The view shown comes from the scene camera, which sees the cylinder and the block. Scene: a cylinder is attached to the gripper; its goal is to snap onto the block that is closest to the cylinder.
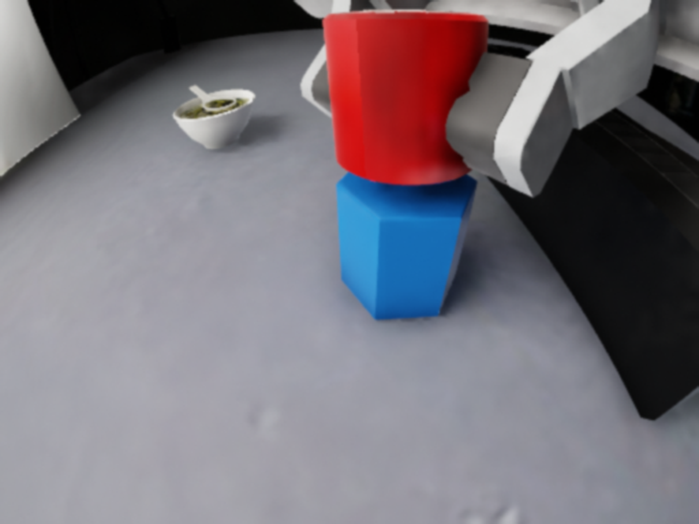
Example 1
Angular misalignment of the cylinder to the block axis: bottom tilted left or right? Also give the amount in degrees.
3° right

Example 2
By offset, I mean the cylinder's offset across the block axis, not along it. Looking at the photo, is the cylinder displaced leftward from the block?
Yes

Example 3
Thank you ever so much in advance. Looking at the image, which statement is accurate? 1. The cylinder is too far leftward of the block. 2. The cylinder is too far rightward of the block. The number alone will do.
1

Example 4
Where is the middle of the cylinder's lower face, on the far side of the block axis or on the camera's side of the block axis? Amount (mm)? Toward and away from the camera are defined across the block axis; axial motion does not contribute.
1 mm to the far side

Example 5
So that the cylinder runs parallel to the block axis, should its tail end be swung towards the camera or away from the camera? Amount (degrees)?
3° towards

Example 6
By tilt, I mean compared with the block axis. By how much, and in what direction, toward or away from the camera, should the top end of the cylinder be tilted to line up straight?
3° toward the camera
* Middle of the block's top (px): x=409, y=179
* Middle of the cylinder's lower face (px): x=406, y=154
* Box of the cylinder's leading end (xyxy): [336, 130, 477, 188]
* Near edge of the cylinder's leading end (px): x=403, y=188
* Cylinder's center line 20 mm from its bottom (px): x=406, y=63
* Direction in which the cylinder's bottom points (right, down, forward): [0.07, 0.76, 0.65]
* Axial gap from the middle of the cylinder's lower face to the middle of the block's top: 6 mm
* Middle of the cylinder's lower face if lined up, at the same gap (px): x=411, y=155
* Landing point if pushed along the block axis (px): x=405, y=177
